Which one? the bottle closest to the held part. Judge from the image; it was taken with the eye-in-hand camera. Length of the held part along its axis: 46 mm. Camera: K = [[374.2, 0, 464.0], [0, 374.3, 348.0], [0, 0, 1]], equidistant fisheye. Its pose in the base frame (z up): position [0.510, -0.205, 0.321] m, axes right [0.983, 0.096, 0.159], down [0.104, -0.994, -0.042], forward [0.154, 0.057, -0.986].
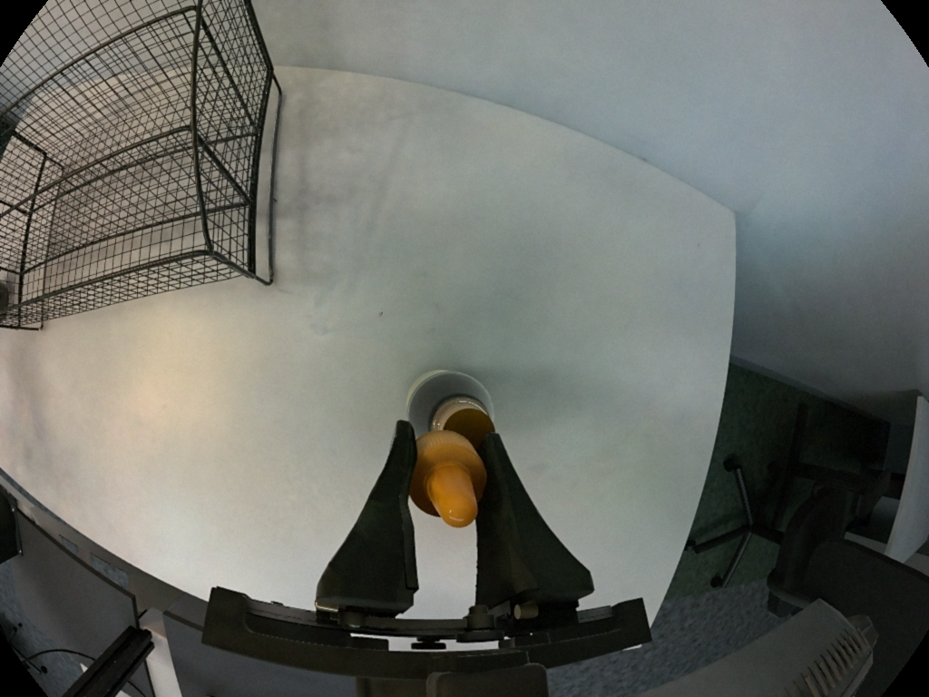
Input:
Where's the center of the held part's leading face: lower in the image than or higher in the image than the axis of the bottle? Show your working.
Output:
Leading end at (440, 465), bottle at (469, 435)
Gap along the axis ≈ 19.4 mm
Pushed straight on, it lands at (436, 454)
Its miss has a component of 18.5 px toward the bottom of the picture
Scale that way ≈ 2.09 px/mm
Offset = 18.5 / 2.09 = 8.9 mm
Answer: lower
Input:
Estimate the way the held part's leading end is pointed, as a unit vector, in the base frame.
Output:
[-0.05, 0.08, -1.00]
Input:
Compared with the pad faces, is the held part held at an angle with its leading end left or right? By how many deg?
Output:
1 deg right
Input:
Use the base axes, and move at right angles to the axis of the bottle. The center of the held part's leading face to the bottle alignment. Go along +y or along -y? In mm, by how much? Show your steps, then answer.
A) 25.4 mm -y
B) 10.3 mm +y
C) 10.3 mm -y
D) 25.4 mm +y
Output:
Move right ≈ 15.2 mm, along [1.00, 0.10, 0.00]
Move toward the bottom of the picture ≈ -8.8 mm, along [0.10, -1.00, 0.00]
y: 15.2 × 0.1 + -8.8 × -1.0 = 10.3 mm
Answer: B
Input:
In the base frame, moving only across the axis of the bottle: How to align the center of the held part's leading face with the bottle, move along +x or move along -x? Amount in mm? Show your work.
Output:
Move right ≈ 15.2 mm, along [1.00, 0.10, 0.00]
Move toward the bottom of the picture ≈ -8.8 mm, along [0.10, -1.00, 0.00]
x: 15.2 × 1.0 + -8.8 × 0.1 = 14.3 mm
Answer: 14.3 mm +x
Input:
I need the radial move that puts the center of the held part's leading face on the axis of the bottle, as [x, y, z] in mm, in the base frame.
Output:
[14.3, 10.3, 0.0]
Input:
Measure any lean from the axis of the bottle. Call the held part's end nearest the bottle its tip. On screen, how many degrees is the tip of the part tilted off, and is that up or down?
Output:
5°, up
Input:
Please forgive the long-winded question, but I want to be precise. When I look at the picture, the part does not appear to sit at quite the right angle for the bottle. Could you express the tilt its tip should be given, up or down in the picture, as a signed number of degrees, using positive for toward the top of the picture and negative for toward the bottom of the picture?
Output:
-5°
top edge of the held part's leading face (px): (440, 429)
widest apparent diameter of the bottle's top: 54 px
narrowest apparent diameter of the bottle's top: 51 px
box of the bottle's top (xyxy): [442, 408, 495, 460]
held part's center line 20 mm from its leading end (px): (448, 484)
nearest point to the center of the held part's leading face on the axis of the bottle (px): (477, 443)
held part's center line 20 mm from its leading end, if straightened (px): (445, 479)
